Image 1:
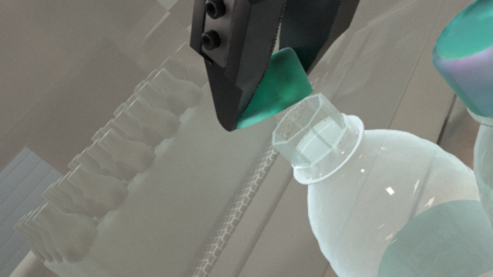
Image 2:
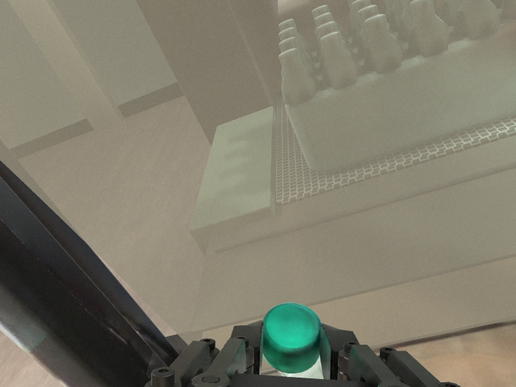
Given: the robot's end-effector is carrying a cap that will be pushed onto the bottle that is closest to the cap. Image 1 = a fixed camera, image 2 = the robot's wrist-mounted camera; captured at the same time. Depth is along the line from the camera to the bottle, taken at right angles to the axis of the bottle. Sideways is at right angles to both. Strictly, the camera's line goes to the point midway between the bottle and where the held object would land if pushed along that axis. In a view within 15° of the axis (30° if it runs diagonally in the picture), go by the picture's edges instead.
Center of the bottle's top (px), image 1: (296, 118)
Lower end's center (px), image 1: (274, 110)
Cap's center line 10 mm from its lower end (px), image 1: (261, 84)
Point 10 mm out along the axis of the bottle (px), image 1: (277, 99)
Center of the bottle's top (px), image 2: (299, 359)
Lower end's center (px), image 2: (290, 346)
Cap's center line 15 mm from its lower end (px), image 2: (291, 328)
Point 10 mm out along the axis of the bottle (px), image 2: (292, 348)
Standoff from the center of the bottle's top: 7.8 mm
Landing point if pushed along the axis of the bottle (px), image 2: (295, 355)
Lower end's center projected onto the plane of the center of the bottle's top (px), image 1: (289, 124)

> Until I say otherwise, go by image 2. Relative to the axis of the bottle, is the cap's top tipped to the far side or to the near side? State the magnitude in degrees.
Near side, 11°

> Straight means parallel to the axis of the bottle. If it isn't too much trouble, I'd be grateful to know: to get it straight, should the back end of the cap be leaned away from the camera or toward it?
Away

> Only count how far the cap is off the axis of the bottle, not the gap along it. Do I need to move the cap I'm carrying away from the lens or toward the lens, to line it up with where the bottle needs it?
I need to move it toward the lens.

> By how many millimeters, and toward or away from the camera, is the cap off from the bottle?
3.6 mm away from the camera.

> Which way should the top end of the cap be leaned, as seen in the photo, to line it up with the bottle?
Left

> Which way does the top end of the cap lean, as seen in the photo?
Right

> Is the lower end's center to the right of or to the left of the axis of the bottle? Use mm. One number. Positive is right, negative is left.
-0.5
